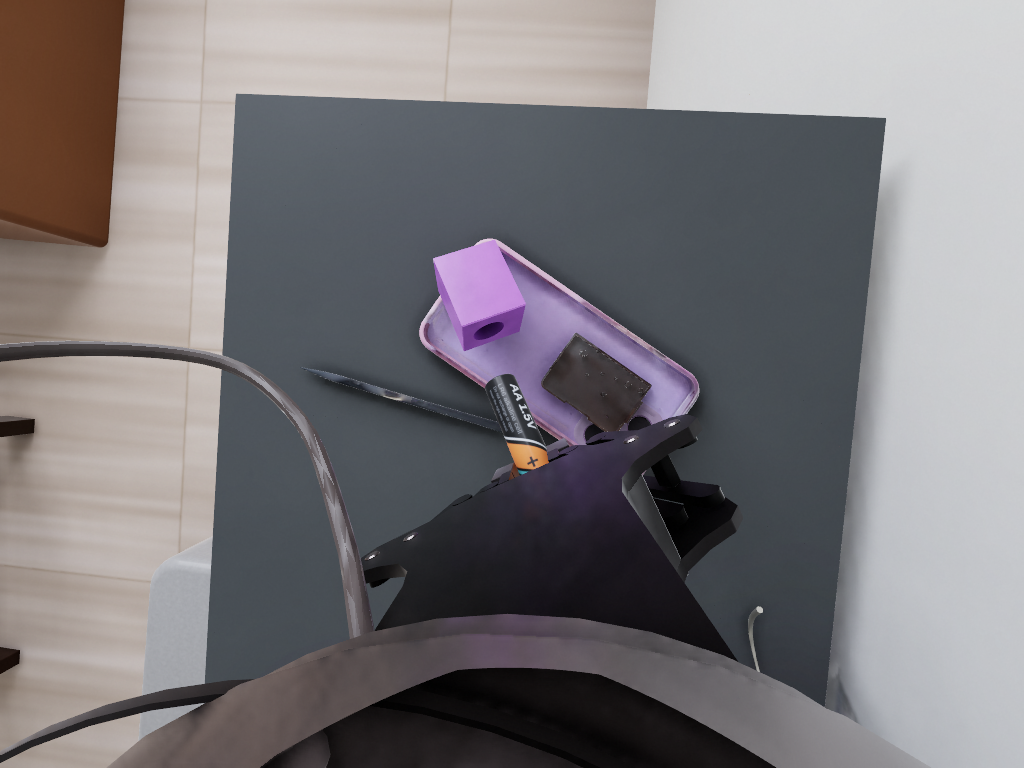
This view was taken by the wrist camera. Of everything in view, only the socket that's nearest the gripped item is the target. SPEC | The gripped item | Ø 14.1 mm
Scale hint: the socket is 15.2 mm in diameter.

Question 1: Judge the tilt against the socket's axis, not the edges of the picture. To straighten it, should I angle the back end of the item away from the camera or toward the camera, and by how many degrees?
Away from the camera, 10 degrees
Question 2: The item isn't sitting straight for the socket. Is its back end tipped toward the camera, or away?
Toward
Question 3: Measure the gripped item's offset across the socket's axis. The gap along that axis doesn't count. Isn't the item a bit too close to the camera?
Yes
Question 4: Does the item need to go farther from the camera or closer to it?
Farther from the camera, by 4.5 mm.
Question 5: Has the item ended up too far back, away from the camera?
No
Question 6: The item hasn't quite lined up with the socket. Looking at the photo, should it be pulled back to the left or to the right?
It should be pulled back to the right.
